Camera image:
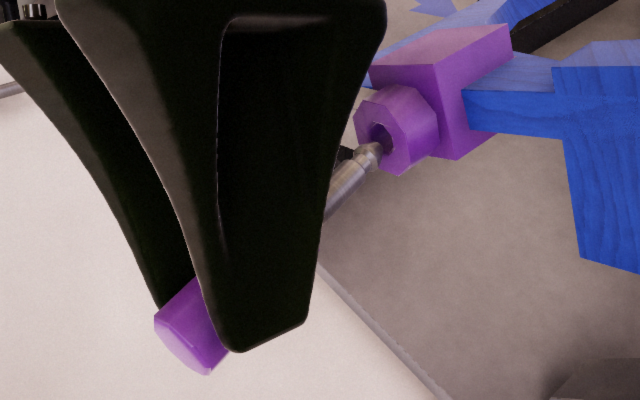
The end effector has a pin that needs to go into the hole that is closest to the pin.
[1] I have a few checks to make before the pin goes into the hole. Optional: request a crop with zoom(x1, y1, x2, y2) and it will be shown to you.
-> zoom(300, 80, 450, 230)
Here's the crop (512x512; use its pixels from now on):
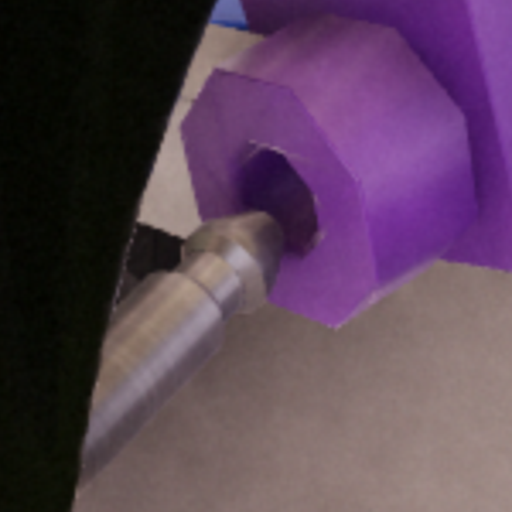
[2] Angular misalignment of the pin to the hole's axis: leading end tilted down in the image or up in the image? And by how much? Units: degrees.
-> 10° up
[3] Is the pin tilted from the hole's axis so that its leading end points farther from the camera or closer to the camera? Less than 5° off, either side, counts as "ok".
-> farther
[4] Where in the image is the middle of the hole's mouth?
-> (273,199)
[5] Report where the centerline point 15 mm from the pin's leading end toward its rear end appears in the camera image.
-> (159,337)
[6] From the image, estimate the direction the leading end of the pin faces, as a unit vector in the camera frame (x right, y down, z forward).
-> [0.60, -0.60, 0.53]
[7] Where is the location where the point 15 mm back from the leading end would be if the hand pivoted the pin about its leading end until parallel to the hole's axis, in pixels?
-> (126,319)
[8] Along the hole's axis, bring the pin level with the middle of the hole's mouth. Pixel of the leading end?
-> (282,218)
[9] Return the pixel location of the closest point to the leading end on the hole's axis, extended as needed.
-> (256,210)
